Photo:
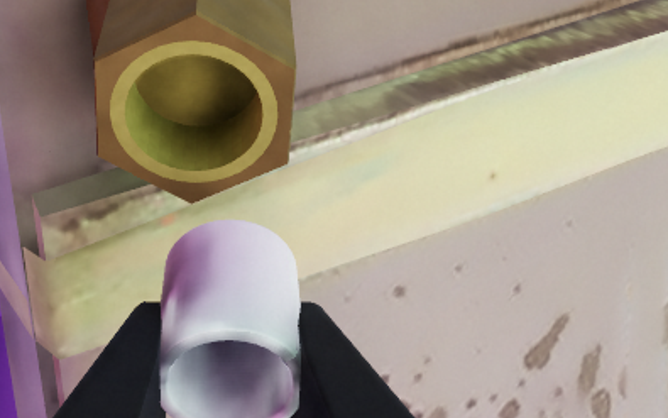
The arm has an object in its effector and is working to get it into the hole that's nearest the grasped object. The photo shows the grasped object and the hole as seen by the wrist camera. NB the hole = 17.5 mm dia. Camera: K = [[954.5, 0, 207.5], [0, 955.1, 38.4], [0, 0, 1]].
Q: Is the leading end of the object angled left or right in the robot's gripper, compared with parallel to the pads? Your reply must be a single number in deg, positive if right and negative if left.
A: 1
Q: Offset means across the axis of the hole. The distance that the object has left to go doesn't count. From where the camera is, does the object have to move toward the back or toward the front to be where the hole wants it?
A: front
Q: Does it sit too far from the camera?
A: Yes.
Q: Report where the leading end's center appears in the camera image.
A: [230, 269]
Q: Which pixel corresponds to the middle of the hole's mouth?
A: [193, 114]
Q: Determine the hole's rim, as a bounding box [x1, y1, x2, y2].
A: [125, 54, 262, 170]
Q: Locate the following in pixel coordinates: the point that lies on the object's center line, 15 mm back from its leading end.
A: [229, 367]
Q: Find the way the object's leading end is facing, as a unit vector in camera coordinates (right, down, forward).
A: [0.03, -0.49, 0.87]
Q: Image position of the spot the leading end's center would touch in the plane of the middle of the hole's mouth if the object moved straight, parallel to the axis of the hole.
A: [231, 198]
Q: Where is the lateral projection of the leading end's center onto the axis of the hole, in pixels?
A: [188, 179]
